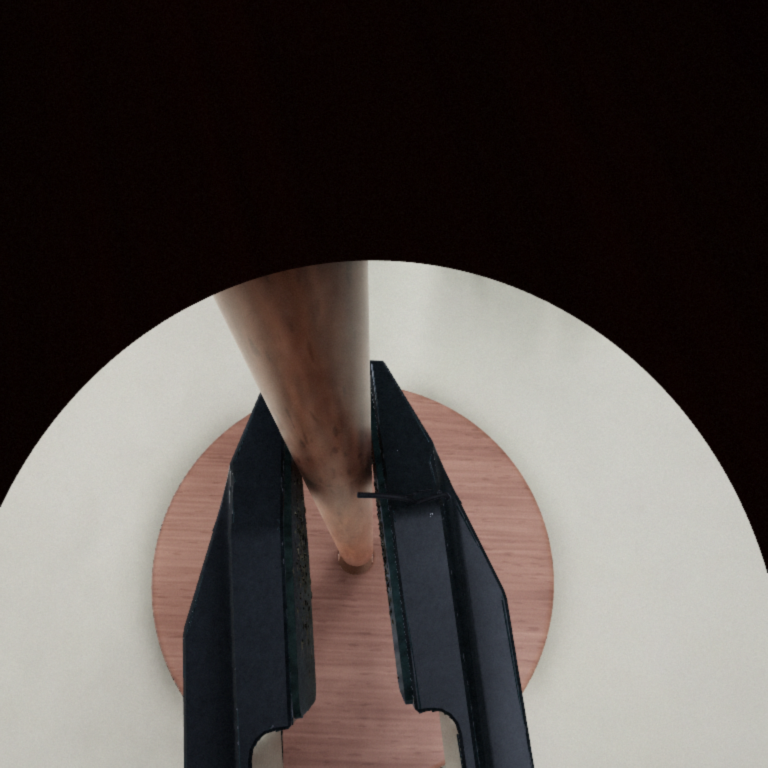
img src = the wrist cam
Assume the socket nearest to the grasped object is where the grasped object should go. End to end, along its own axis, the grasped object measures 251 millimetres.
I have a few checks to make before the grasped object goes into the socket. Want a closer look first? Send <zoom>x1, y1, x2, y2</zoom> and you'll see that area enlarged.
<zoom>290, 490, 410, 610</zoom>
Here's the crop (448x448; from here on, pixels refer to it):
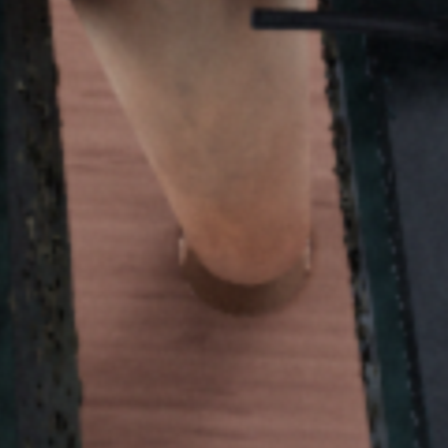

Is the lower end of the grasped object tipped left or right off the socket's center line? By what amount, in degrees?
right, 1.6°

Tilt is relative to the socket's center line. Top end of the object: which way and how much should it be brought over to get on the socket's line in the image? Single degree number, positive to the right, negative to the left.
1.6°

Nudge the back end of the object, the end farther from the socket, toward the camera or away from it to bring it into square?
Away from it

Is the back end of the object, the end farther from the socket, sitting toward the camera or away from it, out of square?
Toward the camera

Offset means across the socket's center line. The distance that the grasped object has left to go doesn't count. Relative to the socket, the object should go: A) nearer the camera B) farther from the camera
A

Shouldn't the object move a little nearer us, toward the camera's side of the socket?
Yes

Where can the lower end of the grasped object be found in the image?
[248, 220]

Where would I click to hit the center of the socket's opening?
[244, 248]

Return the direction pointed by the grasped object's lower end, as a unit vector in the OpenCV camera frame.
[-0.01, 0.33, 0.94]

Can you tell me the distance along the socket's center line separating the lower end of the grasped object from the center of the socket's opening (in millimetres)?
3.9 mm
